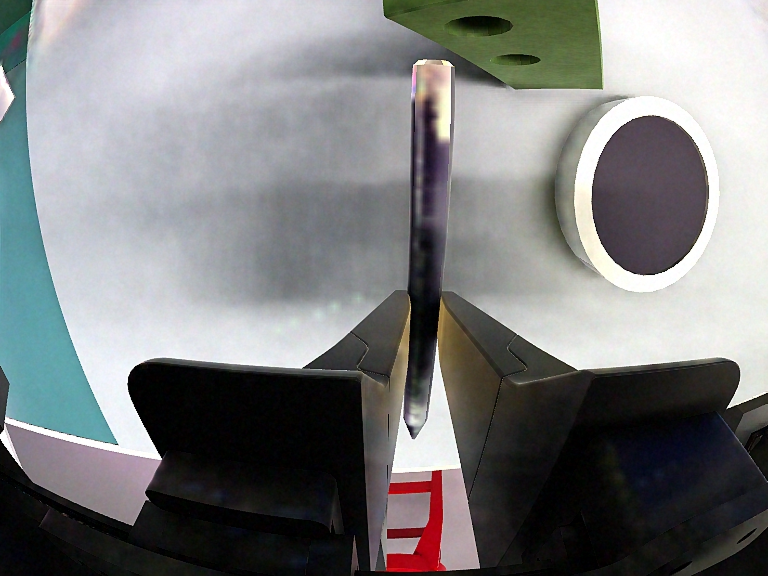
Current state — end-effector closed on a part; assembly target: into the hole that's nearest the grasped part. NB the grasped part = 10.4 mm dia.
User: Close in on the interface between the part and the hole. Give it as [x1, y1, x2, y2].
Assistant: [300, 0, 540, 240]
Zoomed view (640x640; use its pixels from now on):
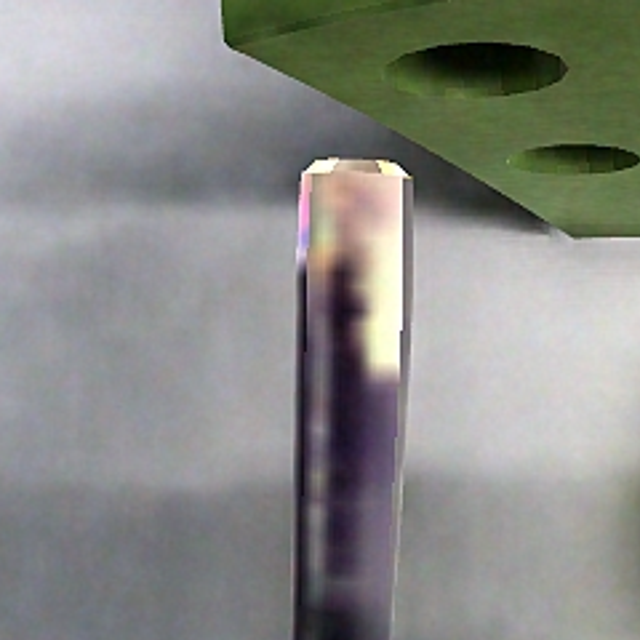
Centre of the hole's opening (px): [474, 72]
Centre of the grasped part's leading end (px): [356, 163]
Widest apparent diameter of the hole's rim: 187 px
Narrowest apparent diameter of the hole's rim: 55 px
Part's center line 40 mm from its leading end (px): [342, 596]
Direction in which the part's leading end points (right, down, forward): [0.00, -0.88, -0.47]

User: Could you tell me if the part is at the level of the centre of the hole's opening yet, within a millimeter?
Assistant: No
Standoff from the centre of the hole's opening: 8.4 mm
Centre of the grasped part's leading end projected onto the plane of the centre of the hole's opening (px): [349, 75]

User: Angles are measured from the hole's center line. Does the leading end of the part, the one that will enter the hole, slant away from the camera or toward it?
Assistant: toward

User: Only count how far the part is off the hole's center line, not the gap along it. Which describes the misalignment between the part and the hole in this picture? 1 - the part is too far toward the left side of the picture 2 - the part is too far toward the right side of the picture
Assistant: 1

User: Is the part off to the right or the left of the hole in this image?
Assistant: The left

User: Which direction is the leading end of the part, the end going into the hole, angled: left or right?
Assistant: right

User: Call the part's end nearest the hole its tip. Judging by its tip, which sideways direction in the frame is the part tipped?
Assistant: Right
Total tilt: 9°
